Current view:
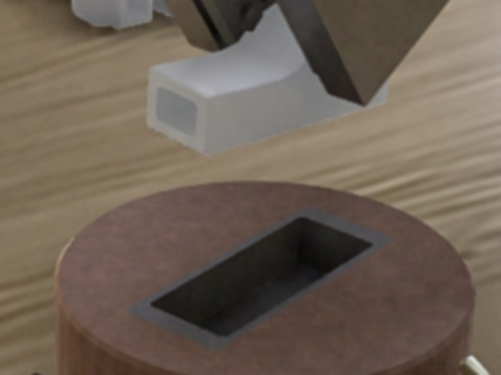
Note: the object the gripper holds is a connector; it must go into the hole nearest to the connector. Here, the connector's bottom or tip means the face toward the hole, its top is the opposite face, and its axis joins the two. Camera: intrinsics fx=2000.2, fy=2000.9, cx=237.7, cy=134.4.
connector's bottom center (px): x=269, y=115
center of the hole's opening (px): x=265, y=273
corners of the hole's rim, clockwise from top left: x=147, y=304, x=301, y=215, x=375, y=244, x=224, y=338
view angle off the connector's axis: 68 deg
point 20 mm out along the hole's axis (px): x=271, y=109
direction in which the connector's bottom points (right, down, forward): [-0.07, 0.92, 0.38]
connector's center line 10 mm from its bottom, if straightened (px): x=272, y=27
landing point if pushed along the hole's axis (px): x=263, y=275

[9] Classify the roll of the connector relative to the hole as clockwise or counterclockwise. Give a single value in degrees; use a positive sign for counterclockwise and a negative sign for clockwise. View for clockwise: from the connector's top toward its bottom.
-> -9

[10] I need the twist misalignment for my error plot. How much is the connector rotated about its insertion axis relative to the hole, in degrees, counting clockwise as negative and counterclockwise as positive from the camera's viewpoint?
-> -9°

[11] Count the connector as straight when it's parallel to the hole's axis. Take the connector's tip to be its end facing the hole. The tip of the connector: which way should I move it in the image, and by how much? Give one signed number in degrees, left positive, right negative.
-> -2°

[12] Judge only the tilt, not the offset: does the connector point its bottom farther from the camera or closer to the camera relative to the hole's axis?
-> closer

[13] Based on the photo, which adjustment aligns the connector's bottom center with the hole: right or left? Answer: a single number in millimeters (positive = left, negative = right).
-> -0.2

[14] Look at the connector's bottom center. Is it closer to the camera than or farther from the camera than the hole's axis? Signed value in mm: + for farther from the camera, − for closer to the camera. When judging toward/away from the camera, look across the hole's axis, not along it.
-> -0.4

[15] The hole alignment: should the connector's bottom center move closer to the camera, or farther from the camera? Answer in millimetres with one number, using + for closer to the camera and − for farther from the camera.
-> -0.4
